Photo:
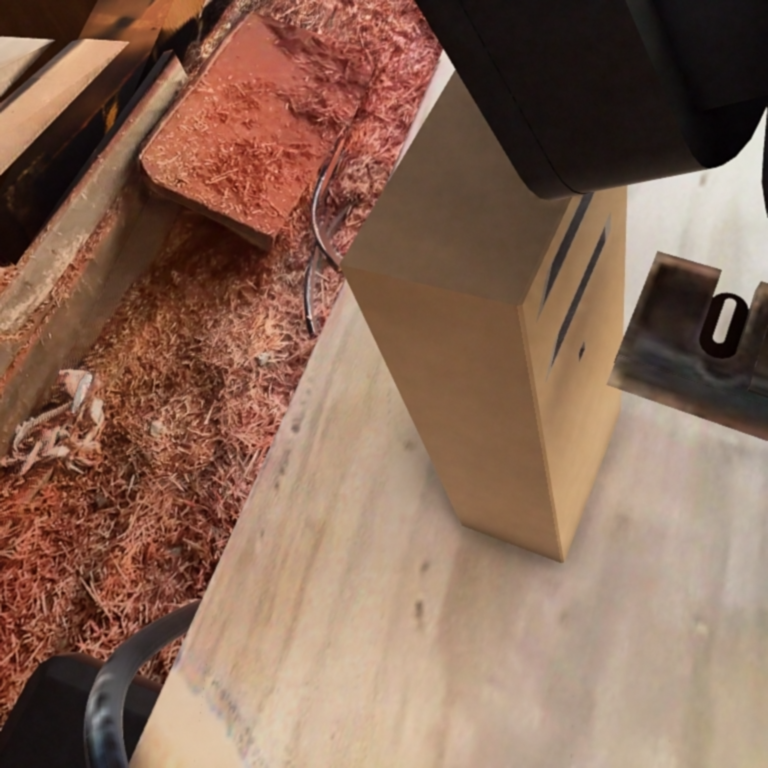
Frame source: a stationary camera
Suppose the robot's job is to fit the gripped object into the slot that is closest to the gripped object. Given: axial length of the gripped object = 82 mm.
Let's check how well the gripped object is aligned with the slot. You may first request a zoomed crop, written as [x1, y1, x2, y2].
[428, 120, 768, 460]
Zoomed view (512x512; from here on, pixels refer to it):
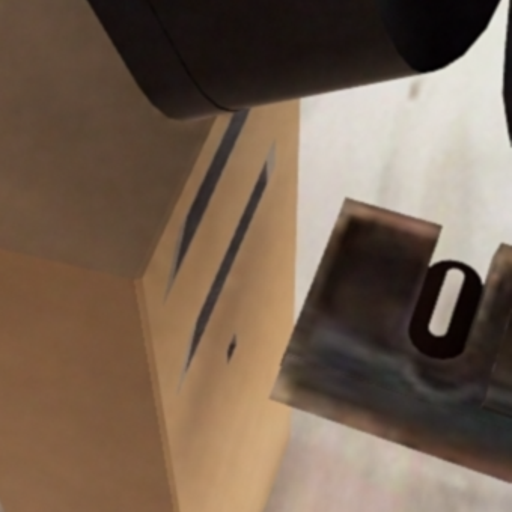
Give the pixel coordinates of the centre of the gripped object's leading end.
[307, 294]
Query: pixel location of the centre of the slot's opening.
[227, 263]
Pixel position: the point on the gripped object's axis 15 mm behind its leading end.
[446, 339]
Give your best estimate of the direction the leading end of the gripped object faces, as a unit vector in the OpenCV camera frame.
[-0.90, -0.35, 0.27]
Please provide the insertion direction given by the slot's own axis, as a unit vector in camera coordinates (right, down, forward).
[-0.87, -0.26, 0.42]
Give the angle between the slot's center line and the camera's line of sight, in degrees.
77
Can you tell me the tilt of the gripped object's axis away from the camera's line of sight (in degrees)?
90
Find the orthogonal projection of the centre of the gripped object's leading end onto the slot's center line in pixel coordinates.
[307, 281]
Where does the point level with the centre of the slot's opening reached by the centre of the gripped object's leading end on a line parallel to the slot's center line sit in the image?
[228, 276]
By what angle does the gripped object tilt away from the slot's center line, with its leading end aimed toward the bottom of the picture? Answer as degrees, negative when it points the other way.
-6
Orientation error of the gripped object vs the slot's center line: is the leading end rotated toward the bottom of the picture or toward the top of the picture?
Up
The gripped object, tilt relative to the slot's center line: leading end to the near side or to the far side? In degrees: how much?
8 degrees to the near side
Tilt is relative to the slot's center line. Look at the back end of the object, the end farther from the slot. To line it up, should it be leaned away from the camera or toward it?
Toward it
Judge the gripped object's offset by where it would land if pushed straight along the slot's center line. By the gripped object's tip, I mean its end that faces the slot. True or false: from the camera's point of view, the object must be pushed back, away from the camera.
False
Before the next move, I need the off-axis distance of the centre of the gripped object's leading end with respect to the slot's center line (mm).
2.9
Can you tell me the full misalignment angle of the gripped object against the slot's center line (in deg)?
10
